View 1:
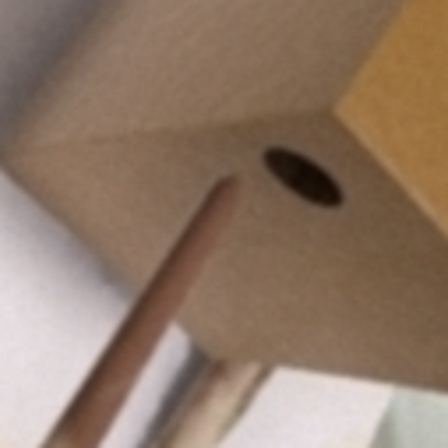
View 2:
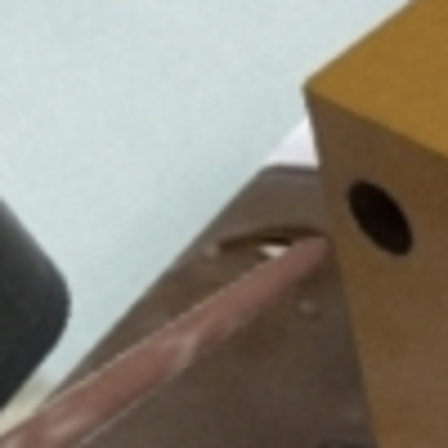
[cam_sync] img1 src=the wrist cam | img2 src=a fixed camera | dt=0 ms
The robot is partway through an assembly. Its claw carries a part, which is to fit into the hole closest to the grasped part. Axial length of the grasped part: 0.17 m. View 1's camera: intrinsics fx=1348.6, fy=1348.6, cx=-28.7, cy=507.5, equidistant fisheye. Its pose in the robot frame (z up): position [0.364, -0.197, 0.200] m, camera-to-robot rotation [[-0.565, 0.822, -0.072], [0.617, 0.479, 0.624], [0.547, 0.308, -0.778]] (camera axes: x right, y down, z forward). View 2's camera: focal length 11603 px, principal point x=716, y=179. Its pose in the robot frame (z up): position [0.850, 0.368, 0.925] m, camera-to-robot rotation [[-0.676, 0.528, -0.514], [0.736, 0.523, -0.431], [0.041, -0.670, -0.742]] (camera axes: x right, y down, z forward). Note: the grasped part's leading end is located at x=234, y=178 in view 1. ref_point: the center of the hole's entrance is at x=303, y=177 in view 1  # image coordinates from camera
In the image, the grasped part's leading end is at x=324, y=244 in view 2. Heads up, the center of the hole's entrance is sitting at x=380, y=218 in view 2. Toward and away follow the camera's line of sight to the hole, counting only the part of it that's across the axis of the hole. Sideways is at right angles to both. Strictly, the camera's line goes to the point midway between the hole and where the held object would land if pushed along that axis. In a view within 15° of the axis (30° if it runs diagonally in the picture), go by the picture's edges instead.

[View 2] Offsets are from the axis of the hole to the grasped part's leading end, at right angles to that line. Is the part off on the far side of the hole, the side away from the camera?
Yes

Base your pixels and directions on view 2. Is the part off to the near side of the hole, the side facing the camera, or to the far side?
far

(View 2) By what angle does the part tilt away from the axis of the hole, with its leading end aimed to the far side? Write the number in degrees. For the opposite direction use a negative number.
+3

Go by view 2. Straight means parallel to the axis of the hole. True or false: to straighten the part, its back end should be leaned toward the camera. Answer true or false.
false
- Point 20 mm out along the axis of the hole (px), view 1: x=184, y=355
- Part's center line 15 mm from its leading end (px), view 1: x=152, y=313
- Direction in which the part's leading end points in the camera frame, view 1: [0.53, -0.84, 0.13]
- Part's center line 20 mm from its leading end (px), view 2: x=174, y=347
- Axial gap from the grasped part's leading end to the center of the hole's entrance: 4 mm
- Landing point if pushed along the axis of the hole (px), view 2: x=351, y=222
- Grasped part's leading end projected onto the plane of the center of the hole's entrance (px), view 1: x=255, y=147

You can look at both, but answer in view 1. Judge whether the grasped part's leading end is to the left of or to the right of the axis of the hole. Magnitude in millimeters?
Left, 5 mm
